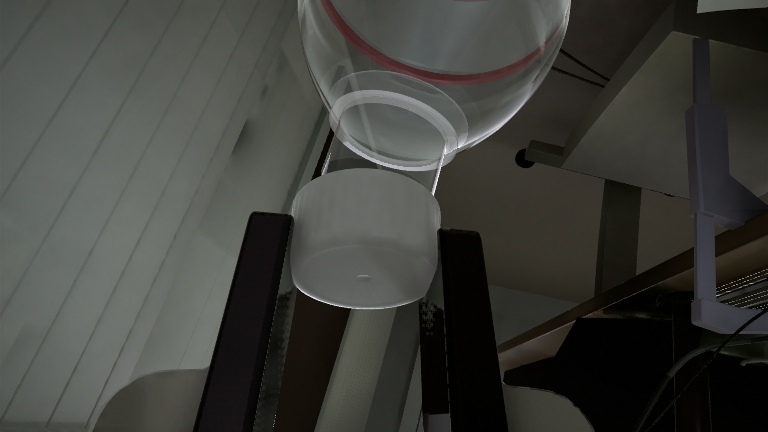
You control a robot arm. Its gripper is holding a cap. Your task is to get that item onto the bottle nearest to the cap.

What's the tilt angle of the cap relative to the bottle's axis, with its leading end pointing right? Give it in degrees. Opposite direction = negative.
-12
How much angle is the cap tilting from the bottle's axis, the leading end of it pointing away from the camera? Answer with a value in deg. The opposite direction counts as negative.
15
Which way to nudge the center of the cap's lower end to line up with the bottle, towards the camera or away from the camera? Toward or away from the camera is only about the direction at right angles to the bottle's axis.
away
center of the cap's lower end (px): [366, 217]
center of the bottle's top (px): [391, 138]
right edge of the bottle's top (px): [454, 158]
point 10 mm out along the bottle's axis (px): [379, 177]
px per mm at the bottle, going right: 4.6
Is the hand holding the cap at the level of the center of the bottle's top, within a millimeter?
no
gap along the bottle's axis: 22.0 mm
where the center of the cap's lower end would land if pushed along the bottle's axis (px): [396, 121]
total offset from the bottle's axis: 7.0 mm
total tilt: 19 degrees
